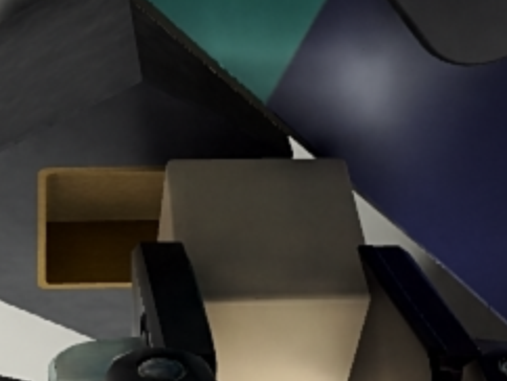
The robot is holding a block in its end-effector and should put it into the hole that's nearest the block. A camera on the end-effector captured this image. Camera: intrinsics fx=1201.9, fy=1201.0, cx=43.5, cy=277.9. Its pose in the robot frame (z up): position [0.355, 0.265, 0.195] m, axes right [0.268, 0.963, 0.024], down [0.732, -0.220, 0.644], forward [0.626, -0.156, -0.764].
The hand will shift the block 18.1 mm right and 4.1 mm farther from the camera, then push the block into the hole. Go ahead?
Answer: Not yet. That move goes the wrong way. Swing the block's rear end 6° closer to the camera, pivoting on its leading end. Shift the block 18.1 mm left and 4.1 mm farther from the camera. Then push it straight in.

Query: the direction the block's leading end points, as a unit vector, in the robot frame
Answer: [-0.10, 0.02, -1.00]

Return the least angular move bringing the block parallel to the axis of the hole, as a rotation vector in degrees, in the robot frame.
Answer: [-1, -5, 0]

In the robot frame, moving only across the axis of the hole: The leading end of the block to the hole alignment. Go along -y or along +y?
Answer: -y
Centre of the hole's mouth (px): (133, 229)
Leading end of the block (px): (246, 209)
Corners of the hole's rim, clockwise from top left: (45, 172), (227, 170), (214, 281), (45, 284)
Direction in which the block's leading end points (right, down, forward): [-0.03, -0.72, 0.70]
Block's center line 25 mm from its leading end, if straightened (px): (273, 317)
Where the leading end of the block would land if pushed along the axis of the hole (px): (240, 187)
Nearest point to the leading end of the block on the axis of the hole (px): (136, 251)
